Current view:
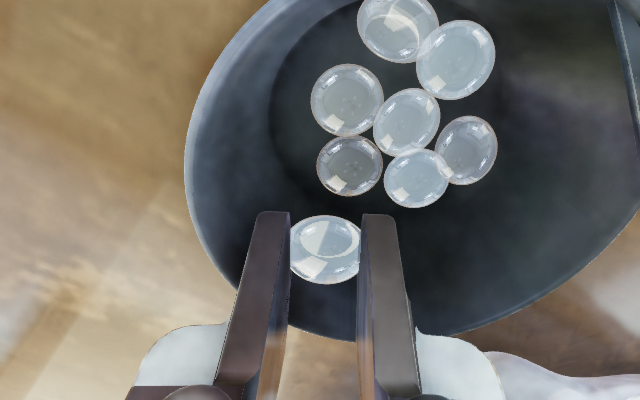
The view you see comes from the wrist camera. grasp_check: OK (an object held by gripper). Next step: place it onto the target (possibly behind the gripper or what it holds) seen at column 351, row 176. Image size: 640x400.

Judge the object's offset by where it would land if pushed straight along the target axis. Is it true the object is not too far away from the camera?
No

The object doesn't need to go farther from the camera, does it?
No, it doesn't.

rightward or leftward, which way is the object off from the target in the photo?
leftward

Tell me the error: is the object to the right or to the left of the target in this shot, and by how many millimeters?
To the left, 7.7 millimeters

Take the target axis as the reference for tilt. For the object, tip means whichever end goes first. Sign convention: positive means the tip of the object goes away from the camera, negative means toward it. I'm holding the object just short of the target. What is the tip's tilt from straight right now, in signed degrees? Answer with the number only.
-8

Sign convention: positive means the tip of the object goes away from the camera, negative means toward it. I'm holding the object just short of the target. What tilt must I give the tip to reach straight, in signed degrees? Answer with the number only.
8

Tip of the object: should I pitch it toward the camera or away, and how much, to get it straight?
Away, 8°

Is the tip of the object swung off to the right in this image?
Yes.

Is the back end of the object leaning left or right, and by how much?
Left, 4°

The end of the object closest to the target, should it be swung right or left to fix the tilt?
It should be swung left.
